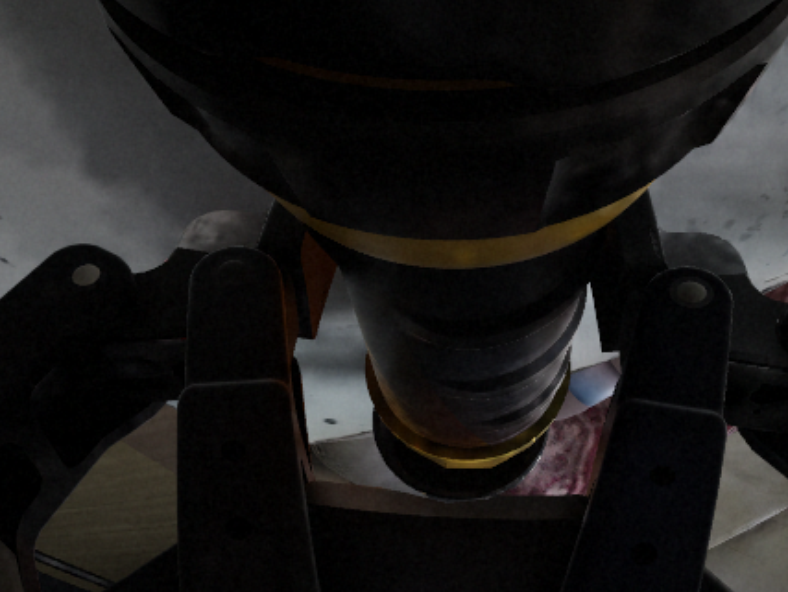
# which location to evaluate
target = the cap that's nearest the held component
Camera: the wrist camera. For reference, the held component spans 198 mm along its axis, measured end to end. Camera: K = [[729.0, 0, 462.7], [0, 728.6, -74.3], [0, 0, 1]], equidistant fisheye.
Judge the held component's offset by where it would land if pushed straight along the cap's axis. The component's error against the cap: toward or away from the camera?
Away
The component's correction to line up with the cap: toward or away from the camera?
Toward
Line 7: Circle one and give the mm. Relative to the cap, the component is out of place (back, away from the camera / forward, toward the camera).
Back, away from the camera, 1.9 mm
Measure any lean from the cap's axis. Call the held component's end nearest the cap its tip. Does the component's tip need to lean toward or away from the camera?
It needs to lean toward the camera.
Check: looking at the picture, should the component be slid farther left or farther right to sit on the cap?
Farther left
